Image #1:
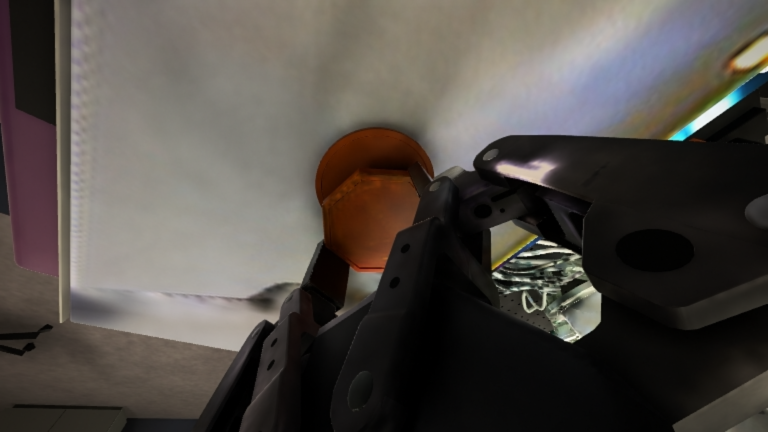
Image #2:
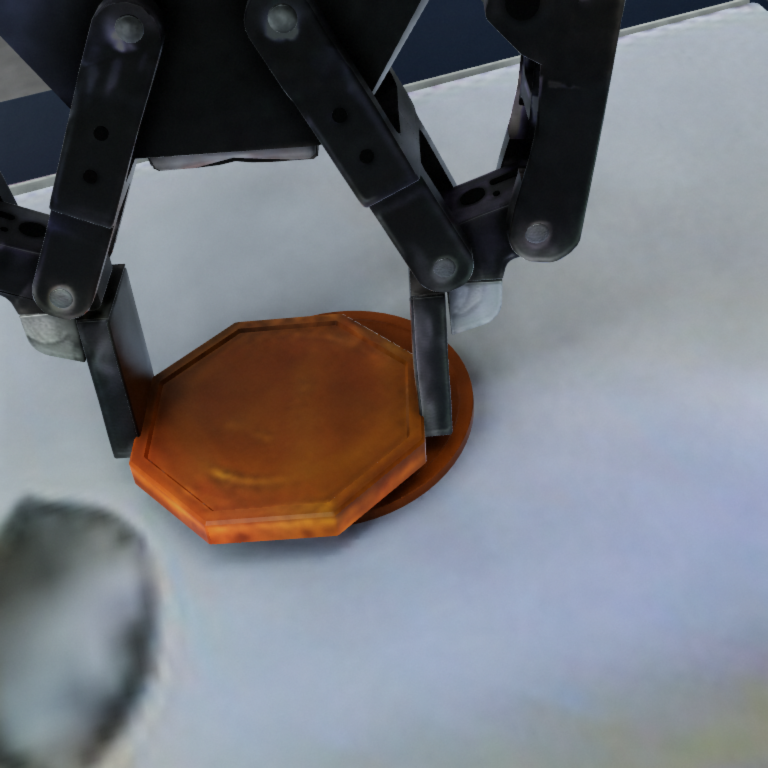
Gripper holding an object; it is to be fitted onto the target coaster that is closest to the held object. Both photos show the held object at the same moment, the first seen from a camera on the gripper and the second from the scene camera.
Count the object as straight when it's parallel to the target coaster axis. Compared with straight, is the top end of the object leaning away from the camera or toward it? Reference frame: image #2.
Away
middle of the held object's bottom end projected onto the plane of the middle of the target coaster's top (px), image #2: (291, 455)
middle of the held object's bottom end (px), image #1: (380, 222)
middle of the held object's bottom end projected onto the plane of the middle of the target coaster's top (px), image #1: (379, 214)
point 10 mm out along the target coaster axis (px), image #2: (325, 376)
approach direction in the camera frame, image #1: [-0.09, -0.58, 0.81]
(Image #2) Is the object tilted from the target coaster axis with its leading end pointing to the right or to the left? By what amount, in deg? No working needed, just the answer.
4° left
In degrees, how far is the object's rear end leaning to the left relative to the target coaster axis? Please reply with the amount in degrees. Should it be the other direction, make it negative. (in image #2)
-4
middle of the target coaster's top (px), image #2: (332, 405)
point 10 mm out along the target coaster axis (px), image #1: (377, 199)
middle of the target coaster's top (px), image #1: (375, 190)
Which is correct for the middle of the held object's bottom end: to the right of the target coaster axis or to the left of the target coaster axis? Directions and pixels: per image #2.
left
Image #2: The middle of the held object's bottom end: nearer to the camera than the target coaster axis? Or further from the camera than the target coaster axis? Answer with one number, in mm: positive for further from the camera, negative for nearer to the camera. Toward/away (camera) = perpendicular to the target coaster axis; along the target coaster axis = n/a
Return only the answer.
-12.0
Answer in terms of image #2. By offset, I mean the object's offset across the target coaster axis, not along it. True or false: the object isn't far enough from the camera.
True
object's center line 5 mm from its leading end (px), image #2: (281, 415)
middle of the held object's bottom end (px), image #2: (284, 431)
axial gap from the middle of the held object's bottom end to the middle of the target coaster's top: 8.3 mm
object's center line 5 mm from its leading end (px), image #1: (381, 227)
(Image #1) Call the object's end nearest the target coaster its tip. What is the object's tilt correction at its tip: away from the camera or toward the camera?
The tip needs 5° toward the camera.
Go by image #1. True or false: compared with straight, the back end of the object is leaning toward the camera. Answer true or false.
true
